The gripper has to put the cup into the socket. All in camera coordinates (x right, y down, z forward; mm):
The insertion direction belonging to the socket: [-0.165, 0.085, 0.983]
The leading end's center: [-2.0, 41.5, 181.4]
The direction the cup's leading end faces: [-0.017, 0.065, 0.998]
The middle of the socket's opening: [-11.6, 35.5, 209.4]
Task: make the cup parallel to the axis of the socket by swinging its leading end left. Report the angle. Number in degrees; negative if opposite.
9

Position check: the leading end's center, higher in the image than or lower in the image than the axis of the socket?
Lower

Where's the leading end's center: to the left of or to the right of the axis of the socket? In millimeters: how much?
Right, 5 mm

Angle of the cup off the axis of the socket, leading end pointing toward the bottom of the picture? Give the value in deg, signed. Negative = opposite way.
-1
